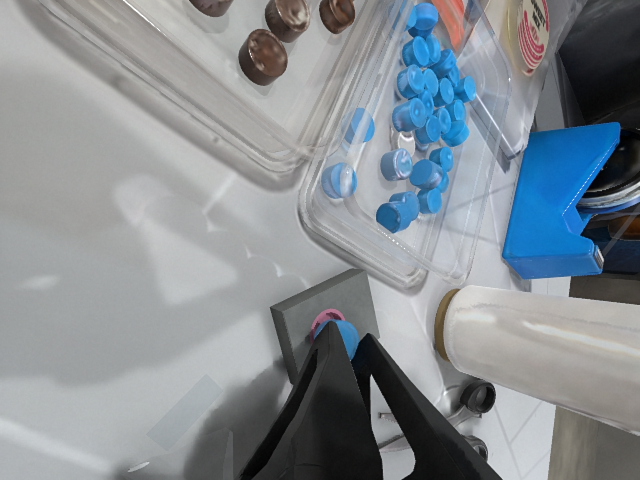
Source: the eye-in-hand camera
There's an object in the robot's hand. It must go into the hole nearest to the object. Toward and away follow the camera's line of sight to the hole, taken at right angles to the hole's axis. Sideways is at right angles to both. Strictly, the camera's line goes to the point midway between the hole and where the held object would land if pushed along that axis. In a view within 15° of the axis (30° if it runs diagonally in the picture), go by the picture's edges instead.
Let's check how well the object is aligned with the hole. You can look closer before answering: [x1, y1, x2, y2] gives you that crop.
[300, 280, 400, 380]
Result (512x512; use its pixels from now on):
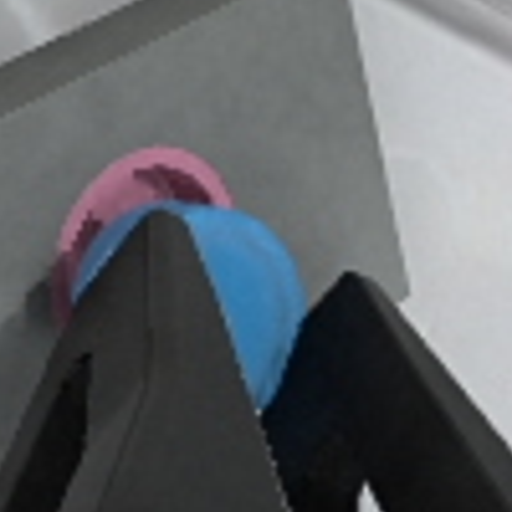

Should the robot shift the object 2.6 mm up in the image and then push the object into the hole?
No. Swing the object's back end 2.1° down in the image and 16.1° away from the camera, pivoting on its leading end. Then make that move, and guide it straight in.
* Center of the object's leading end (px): [158, 300]
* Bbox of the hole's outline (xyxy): [66, 165, 223, 369]
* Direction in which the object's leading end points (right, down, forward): [-0.39, 0.16, 0.91]
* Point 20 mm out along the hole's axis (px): [287, 322]
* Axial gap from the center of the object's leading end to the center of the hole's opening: 2.9 mm
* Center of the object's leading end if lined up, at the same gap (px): [166, 274]
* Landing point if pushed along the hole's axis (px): [140, 292]
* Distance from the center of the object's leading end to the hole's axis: 2.6 mm
